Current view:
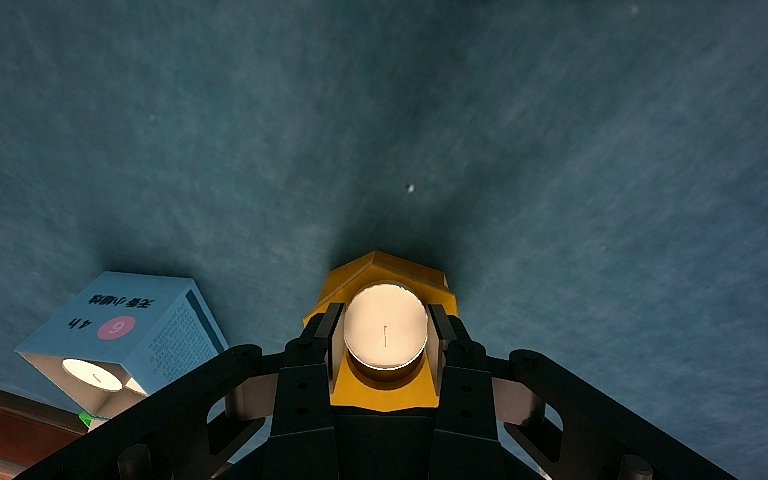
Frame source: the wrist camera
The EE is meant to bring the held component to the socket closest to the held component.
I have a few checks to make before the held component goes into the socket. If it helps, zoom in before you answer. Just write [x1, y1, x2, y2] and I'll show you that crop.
[260, 170, 500, 410]
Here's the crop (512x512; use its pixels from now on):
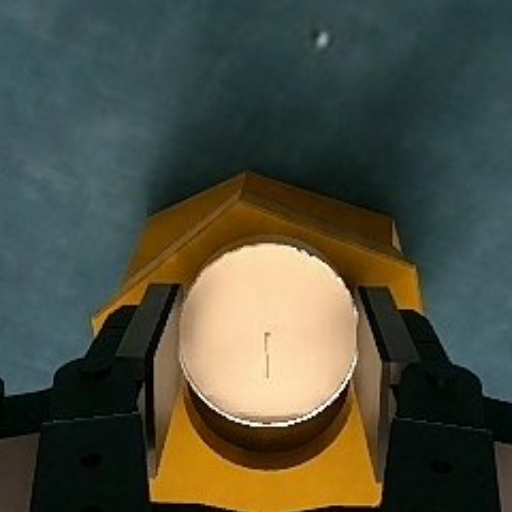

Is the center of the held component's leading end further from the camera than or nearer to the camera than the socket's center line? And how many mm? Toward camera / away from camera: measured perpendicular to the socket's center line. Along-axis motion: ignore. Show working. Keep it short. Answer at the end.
Leading end at (268, 317), socket at (268, 385)
Gap along the axis ≈ 4.6 mm
Pushed straight in, it lands at (268, 312)
Its miss has a component of 73.4 px nearer to the camera
Scale that way ≈ 4.23 px/mm
Offset = 73.4 / 4.23 = 17.4 mm
Answer: 17.4 mm nearer

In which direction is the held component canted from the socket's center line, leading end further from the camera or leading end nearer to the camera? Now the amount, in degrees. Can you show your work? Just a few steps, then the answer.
If it were straight, the held component would be seen about 15° from end-on
It's seen about 14° from end-on
Its rear end leans 15 - 14 = 1° nearer to the camera, so its leading end points further from the camera
Answer: 1 deg further

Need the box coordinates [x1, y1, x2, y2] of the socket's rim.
[181, 299, 354, 470]

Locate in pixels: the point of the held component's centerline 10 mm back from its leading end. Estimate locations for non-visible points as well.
(268, 329)

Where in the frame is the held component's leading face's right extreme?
(351, 317)

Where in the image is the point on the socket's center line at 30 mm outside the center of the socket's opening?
(268, 441)

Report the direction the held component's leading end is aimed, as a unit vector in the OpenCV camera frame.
[0.01, -0.02, 1.00]

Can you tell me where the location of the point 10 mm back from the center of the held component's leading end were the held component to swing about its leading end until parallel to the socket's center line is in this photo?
(268, 329)

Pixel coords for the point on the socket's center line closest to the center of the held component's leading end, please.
(268, 392)

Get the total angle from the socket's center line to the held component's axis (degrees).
1
